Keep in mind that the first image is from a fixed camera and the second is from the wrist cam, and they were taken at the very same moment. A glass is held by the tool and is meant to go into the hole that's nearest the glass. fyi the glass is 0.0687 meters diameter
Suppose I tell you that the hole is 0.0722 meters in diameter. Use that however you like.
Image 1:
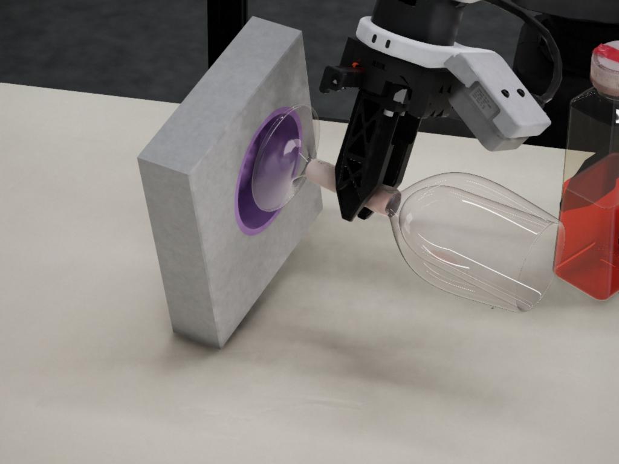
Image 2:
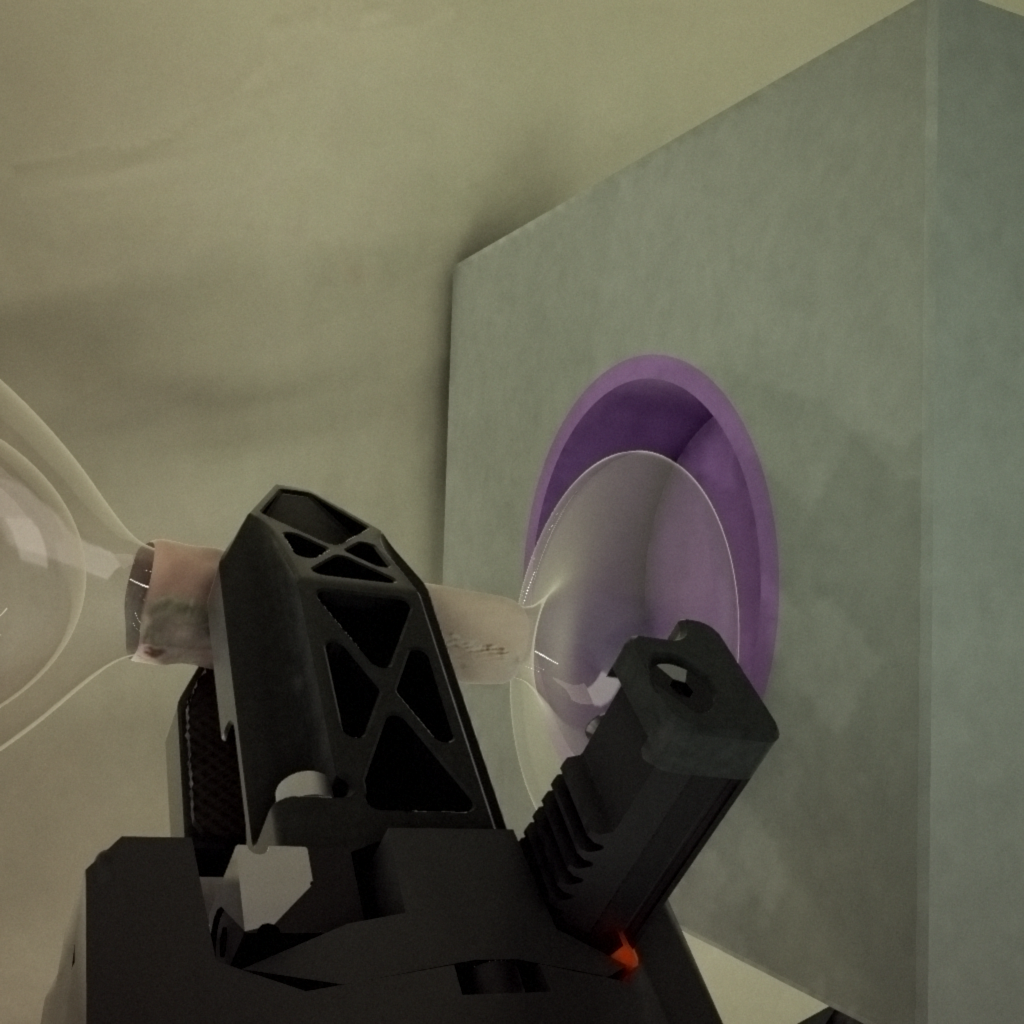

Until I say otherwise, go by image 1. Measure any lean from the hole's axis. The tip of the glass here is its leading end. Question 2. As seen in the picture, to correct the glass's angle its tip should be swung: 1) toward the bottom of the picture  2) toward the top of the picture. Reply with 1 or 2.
1
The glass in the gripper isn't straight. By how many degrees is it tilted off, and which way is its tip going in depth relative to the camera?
3°, tip away from the camera
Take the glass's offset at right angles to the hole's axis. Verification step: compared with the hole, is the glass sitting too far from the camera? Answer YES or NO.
YES
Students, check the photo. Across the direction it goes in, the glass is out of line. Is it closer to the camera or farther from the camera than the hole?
Farther
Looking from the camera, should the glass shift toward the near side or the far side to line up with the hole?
Near side
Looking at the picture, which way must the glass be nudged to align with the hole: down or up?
Down
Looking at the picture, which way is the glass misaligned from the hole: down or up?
Up
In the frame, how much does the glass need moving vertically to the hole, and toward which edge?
11.0 mm, toward the bottom edge
